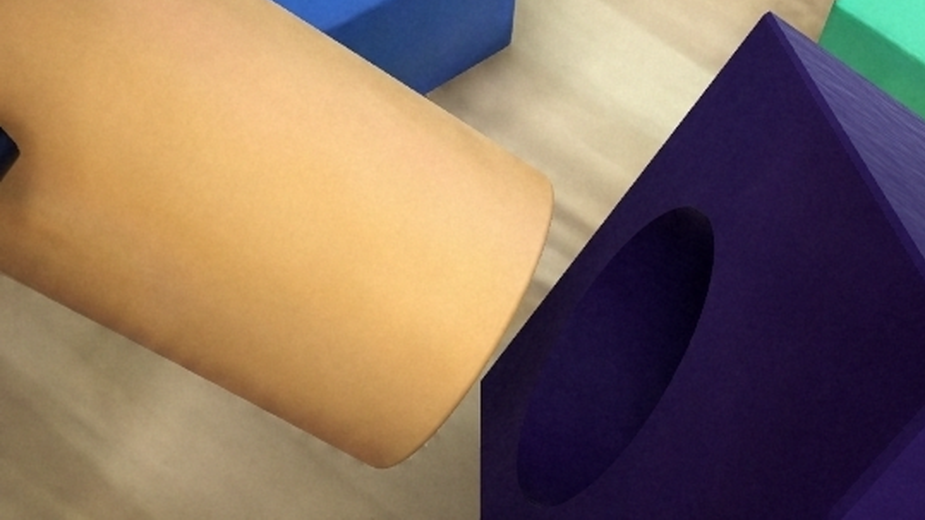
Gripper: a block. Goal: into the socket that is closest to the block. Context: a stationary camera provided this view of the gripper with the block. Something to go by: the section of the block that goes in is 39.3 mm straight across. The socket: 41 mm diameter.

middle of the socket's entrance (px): (611, 351)
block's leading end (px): (462, 318)
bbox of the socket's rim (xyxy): [517, 206, 714, 506]
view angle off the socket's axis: 69 degrees
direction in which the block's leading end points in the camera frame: [0.80, 0.52, 0.31]
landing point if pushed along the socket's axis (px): (592, 391)

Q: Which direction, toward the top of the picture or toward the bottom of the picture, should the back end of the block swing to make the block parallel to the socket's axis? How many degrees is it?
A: 0 degrees

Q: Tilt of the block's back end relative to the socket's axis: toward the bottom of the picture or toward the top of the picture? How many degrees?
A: 0 degrees

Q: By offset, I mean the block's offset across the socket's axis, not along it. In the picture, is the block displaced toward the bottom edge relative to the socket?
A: Yes

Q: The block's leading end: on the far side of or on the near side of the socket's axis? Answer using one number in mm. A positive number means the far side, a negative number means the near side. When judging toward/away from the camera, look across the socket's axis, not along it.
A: -1.2

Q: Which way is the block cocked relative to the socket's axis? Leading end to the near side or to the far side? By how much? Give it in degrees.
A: 1 degree to the near side
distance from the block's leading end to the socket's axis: 5.5 mm
